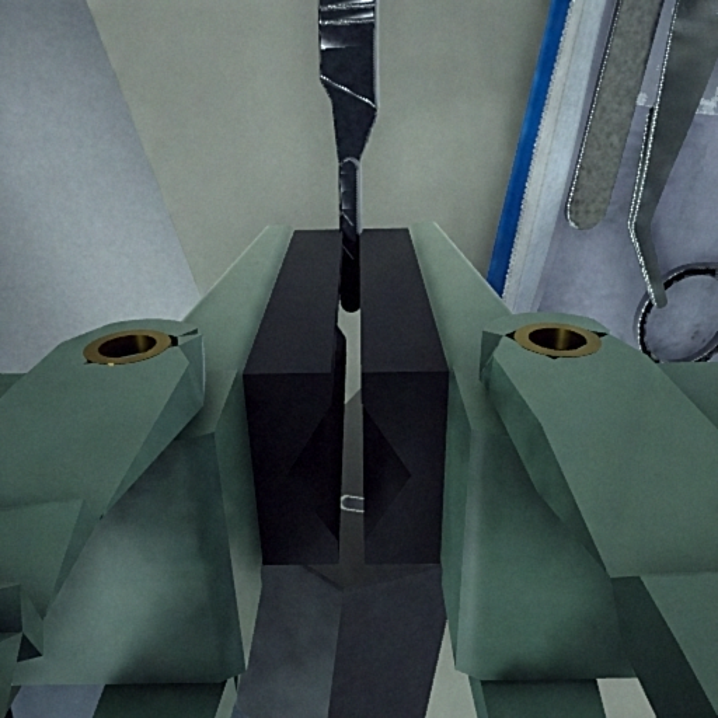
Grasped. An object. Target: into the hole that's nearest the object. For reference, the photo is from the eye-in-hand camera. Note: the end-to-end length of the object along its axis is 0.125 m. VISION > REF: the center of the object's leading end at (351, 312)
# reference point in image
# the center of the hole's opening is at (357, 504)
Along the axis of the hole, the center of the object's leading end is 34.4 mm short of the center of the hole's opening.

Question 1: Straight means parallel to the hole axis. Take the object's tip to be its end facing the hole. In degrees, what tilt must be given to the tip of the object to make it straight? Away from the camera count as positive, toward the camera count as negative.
+15°
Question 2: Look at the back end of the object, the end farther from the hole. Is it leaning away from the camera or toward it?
Away
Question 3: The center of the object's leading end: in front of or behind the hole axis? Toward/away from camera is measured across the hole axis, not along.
behind
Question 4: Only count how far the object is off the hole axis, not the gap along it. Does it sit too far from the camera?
Yes.
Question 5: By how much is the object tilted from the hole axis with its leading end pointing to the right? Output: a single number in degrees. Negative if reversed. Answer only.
7
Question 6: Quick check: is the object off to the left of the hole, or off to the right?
It's off to the left.
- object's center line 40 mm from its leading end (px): (348, 35)
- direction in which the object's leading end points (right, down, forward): [0.01, 0.98, 0.18]
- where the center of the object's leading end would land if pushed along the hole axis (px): (332, 493)
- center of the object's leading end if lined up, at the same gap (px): (380, 321)
